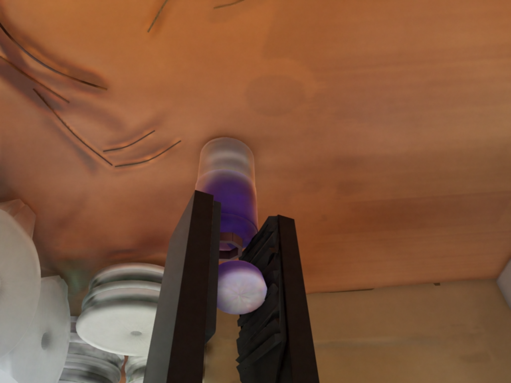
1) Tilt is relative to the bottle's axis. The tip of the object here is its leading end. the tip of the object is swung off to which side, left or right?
left
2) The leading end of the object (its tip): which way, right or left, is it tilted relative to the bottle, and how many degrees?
Left, 8°
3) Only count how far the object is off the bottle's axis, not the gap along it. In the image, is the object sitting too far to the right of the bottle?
Yes
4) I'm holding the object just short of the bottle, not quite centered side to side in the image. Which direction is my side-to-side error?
Rightward.
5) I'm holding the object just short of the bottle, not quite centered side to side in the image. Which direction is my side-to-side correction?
Leftward.
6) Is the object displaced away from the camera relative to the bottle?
No
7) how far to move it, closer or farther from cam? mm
farther, 10.0 mm
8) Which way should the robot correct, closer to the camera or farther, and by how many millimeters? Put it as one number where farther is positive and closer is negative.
+10.0 mm
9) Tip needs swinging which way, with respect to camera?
Toward the camera.
